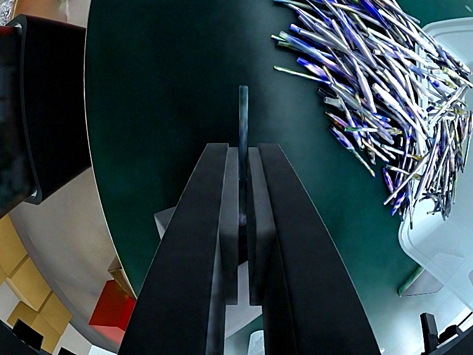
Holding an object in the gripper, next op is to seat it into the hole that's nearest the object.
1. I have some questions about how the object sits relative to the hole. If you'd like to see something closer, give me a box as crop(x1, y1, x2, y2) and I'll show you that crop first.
crop(170, 150, 300, 280)
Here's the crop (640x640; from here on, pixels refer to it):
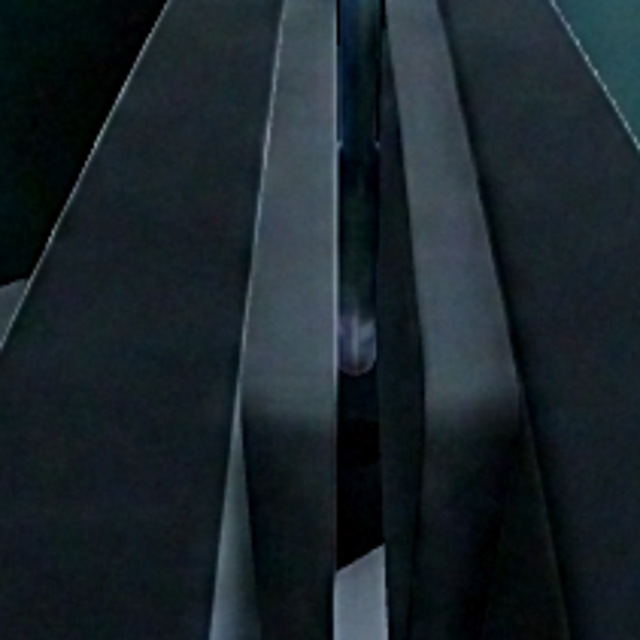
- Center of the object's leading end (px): [354, 362]
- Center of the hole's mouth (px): [356, 442]
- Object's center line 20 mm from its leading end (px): [357, 167]
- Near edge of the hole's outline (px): [357, 466]
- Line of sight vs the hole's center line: 48.9°
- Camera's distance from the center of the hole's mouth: 7.7 cm
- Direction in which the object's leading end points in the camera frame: [0.01, 0.79, 0.61]
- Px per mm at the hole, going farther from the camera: 8.8
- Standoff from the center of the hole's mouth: 2 mm
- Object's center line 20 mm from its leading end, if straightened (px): [349, 130]
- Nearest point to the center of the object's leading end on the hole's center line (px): [356, 421]
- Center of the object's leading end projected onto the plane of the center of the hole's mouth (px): [355, 382]
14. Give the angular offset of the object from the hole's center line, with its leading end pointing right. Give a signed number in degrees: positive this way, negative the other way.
-1.5
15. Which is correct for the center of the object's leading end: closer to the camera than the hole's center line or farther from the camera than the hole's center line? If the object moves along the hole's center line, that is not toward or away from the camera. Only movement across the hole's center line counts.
Farther
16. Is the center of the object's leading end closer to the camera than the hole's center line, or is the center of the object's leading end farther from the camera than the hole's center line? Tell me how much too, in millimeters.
7 mm farther
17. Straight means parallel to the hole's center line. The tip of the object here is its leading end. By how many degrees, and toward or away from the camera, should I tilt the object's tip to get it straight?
14.0 degrees, toward the camera.
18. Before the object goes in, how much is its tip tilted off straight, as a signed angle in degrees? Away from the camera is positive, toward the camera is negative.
+14.0°
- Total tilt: 14.0°
